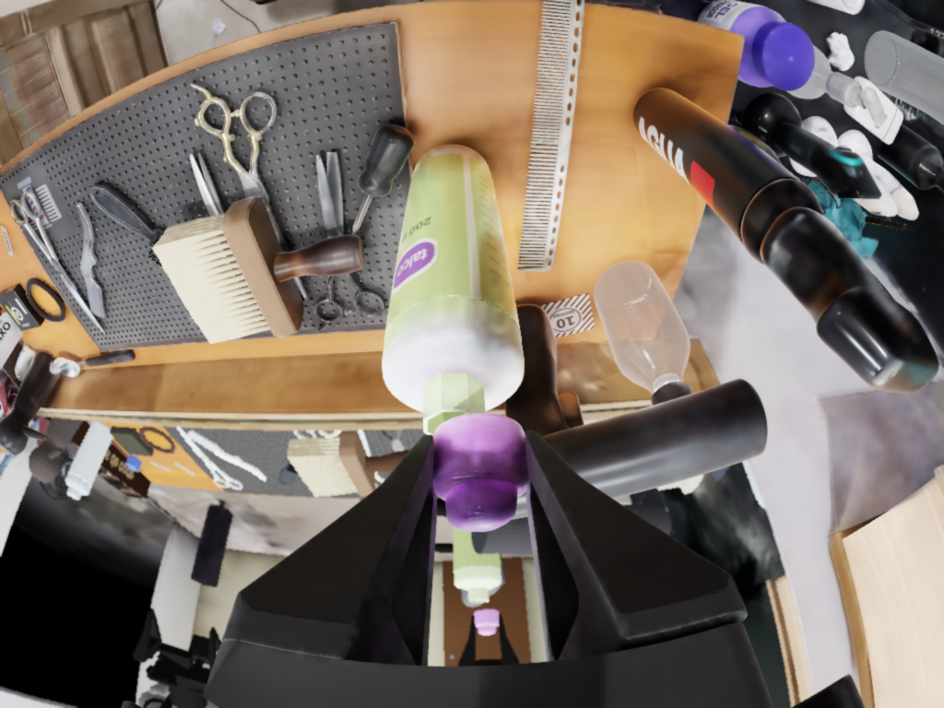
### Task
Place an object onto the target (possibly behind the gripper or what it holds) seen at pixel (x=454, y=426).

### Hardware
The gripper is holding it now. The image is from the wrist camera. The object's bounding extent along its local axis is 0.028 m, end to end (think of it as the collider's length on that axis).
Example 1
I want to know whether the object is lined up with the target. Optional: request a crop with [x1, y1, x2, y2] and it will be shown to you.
[320, 340, 570, 590]
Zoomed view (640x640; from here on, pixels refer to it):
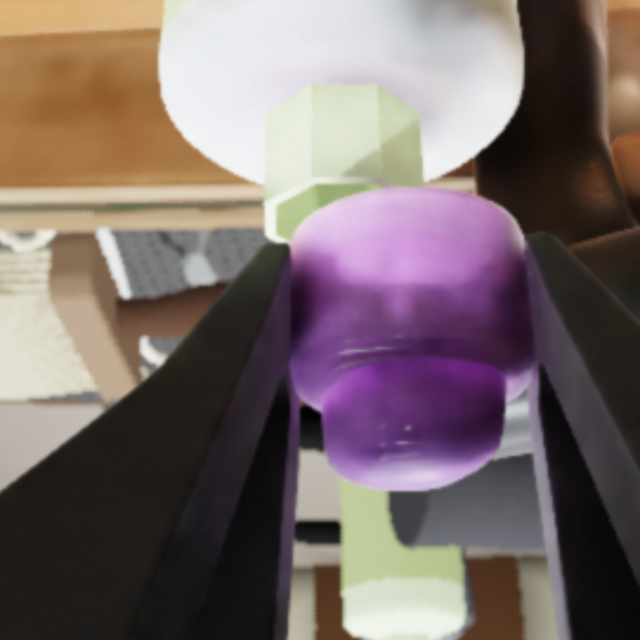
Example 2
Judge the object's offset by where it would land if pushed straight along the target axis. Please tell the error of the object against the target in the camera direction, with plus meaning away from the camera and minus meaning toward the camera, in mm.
-11 mm
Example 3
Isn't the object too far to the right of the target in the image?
Yes
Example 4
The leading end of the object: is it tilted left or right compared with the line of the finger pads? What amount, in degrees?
left, 1°
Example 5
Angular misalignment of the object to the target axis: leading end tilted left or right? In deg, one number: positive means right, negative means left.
0
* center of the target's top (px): [344, 221]
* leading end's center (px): [406, 244]
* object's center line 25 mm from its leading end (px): [416, 448]
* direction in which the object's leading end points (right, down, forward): [-0.04, -0.76, 0.65]
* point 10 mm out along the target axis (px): [345, 288]
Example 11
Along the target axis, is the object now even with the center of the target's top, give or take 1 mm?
no
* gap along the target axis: 11 mm
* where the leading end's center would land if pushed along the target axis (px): [401, 170]
